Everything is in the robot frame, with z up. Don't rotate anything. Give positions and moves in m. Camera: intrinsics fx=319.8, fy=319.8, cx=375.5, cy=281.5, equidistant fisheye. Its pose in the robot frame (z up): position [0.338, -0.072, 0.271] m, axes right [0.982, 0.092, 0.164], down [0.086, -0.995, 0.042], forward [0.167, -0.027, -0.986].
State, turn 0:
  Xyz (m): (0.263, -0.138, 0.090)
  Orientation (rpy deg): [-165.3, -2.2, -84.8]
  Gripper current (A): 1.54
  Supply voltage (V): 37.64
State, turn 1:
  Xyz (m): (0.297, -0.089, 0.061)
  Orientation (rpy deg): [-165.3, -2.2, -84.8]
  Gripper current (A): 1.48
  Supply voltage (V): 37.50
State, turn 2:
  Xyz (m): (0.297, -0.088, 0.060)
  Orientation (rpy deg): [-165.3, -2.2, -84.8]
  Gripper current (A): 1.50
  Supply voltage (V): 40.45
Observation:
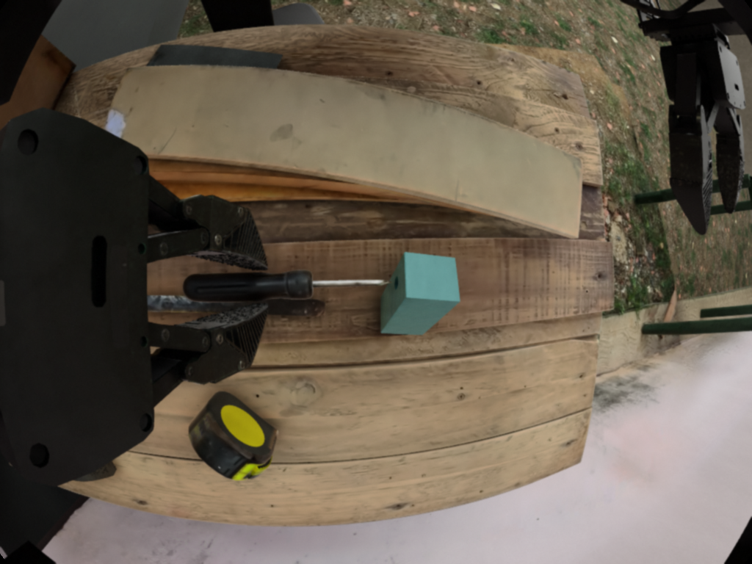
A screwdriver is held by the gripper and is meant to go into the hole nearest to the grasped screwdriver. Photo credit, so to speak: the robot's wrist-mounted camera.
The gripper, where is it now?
(0.297, -0.088, 0.060)
